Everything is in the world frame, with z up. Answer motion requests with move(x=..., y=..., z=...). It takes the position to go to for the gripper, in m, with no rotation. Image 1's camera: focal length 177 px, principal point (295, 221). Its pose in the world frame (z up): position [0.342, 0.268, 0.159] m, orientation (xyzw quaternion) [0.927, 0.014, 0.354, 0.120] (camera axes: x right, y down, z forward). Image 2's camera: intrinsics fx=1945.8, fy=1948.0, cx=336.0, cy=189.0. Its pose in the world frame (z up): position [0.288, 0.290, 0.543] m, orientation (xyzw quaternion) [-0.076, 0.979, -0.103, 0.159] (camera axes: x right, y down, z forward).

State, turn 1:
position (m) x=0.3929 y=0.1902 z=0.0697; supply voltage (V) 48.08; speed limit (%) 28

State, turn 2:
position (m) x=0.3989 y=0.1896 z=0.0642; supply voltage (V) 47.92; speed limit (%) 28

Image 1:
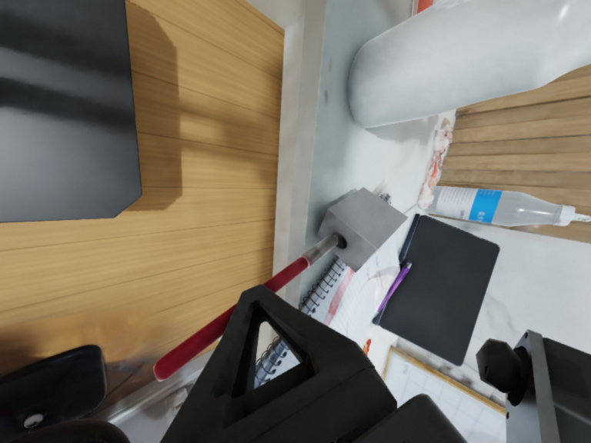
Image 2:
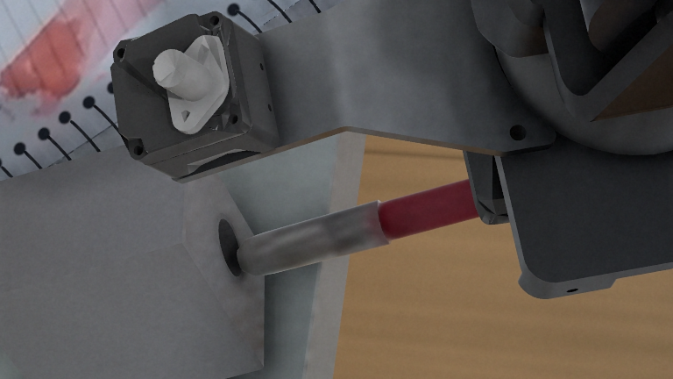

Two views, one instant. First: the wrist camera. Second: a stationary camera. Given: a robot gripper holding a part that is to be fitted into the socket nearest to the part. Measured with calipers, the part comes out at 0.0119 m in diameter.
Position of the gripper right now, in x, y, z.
x=0.3989 y=0.1896 z=0.0642
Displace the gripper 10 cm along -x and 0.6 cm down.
move(x=0.2989, y=0.1896, z=0.0582)
